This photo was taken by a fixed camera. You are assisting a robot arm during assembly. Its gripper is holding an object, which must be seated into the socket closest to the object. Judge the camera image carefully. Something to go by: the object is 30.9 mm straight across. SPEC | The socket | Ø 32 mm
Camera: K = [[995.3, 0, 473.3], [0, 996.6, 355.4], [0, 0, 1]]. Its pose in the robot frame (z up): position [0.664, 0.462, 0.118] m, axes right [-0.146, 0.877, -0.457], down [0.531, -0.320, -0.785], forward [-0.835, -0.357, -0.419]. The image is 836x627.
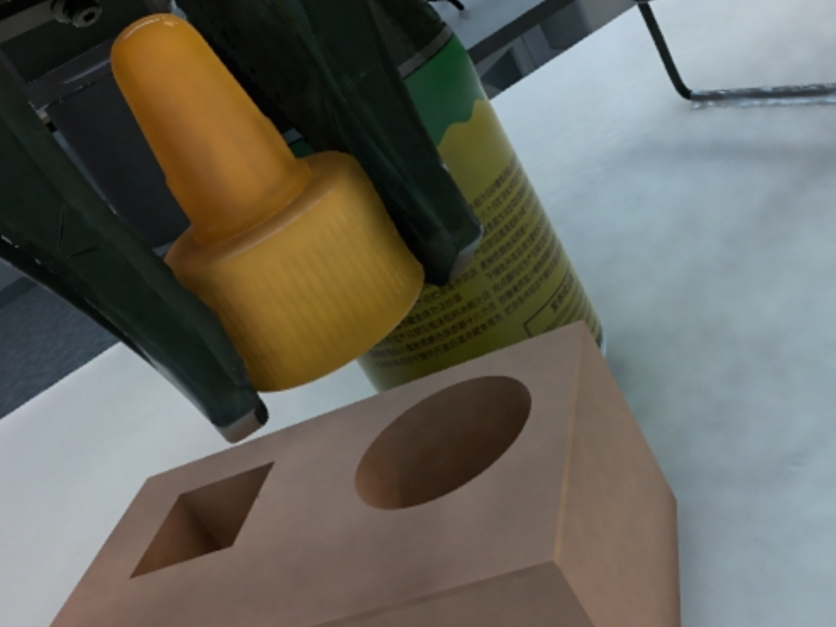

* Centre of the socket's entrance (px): (441, 438)
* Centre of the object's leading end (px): (329, 322)
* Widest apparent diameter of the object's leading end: 218 px
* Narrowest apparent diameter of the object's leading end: 85 px
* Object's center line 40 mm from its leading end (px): (165, 69)
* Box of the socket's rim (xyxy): [354, 375, 531, 508]
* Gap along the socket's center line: 28.7 mm
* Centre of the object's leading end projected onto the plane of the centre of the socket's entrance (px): (425, 470)
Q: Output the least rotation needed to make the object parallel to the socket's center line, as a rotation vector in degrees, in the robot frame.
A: [2, -3, 0]
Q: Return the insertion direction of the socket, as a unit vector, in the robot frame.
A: [0.00, 0.00, -1.00]
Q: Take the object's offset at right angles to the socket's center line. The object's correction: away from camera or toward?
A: Away from the camera.
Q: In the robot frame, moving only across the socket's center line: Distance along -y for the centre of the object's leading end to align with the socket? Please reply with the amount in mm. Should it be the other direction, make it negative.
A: -1.2
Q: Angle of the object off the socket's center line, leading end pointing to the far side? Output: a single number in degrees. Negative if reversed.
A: 4
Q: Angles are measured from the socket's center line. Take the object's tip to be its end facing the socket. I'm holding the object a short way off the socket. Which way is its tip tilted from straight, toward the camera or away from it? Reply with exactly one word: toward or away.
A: away
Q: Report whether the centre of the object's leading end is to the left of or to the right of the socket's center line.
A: Left
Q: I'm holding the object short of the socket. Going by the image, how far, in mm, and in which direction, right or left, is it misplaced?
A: 4.8 mm, left
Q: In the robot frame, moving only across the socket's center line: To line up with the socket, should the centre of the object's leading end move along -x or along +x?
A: -x
